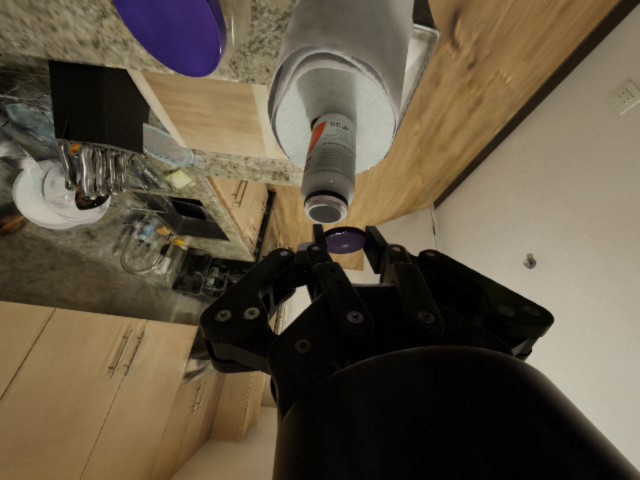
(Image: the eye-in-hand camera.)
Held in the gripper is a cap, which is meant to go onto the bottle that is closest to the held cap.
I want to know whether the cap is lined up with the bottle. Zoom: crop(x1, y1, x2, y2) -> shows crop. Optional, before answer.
crop(270, 150, 400, 280)
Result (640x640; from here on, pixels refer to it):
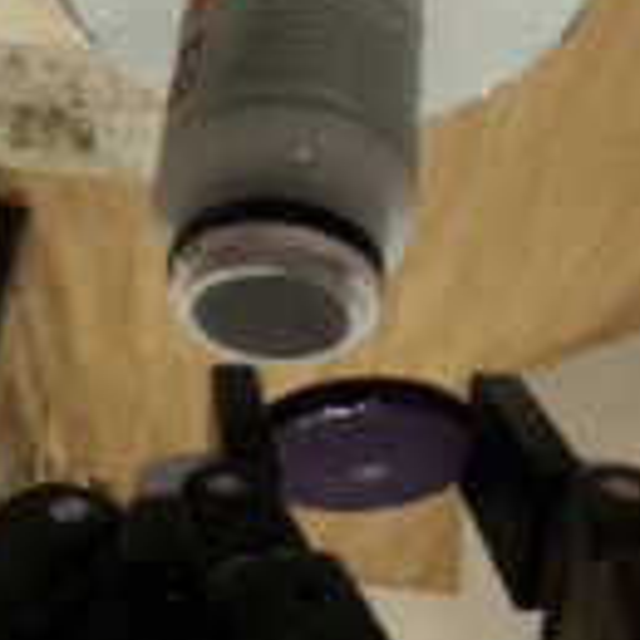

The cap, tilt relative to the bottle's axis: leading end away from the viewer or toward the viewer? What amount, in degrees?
away, 3°

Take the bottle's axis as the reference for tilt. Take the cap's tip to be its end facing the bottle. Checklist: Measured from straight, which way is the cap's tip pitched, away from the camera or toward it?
The tip is pitched 3° away from the camera.

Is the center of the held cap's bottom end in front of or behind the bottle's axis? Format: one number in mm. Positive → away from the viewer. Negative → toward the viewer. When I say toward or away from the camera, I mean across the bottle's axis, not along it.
-2

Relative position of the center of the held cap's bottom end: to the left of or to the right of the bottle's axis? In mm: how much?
right, 17 mm

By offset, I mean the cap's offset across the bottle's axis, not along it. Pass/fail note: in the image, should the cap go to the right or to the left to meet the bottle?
To the left

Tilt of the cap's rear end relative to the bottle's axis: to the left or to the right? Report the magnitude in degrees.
right, 7°

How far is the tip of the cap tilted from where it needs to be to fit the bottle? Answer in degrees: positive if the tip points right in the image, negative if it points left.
-7°

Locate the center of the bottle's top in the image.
(271, 321)

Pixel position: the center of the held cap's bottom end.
(359, 437)

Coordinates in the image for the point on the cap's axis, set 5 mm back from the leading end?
(361, 464)

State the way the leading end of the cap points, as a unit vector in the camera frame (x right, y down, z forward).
[-0.02, -0.88, 0.48]

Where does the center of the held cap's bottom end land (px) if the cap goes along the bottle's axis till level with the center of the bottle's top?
(367, 322)
